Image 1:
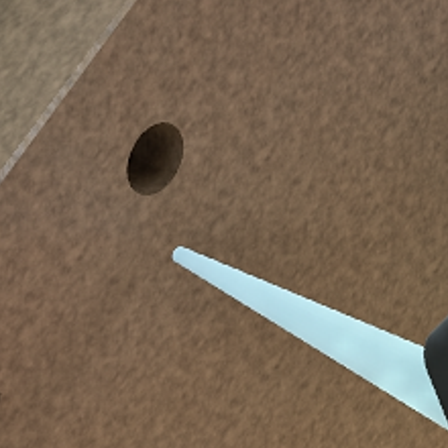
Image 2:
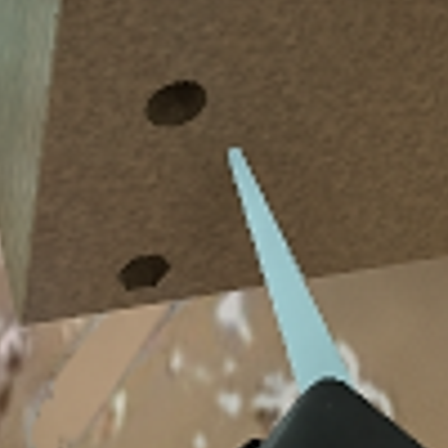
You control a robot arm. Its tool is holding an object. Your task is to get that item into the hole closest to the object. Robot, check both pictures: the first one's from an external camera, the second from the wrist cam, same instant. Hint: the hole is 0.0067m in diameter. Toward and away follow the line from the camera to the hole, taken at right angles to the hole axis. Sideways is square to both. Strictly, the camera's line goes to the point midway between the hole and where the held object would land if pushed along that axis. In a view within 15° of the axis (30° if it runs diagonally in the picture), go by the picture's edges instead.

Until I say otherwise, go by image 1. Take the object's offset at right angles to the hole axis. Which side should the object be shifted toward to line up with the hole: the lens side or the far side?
the lens side
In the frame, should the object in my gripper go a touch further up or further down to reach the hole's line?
up
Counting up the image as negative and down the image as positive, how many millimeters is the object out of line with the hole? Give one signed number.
+6 mm
